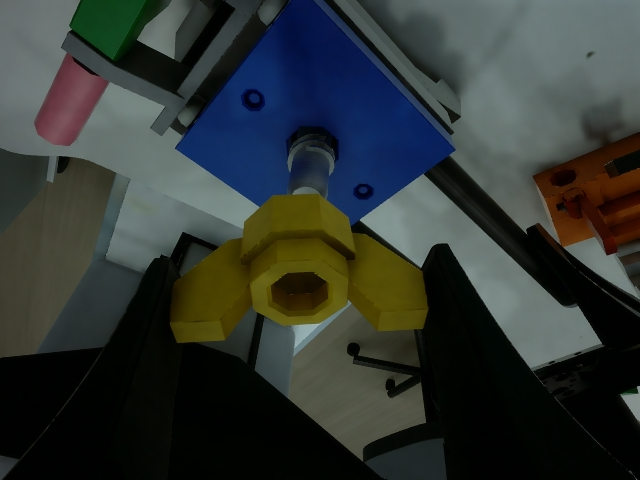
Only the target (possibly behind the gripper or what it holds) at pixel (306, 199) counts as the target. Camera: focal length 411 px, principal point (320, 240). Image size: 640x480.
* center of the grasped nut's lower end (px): (297, 234)
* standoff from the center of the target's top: 23.4 mm
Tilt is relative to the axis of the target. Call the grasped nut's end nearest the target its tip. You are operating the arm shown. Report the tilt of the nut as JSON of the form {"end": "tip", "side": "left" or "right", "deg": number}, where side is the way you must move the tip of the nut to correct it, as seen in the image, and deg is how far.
{"end": "tip", "side": "right", "deg": 7}
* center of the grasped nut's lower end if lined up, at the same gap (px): (300, 241)
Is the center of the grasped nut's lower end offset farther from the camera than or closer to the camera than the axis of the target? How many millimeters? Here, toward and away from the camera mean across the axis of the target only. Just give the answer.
closer, 2.9 mm
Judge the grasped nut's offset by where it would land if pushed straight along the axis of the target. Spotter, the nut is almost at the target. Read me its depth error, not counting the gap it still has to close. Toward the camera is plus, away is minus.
+2.9 mm
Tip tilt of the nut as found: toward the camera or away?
As found, the tip is tilted 4° away from the camera.
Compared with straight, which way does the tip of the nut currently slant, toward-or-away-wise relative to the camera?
Away from the camera
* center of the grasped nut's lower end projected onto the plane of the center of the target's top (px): (303, 192)
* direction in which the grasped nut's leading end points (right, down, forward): [-0.07, -0.66, 0.75]
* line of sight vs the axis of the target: 39 deg
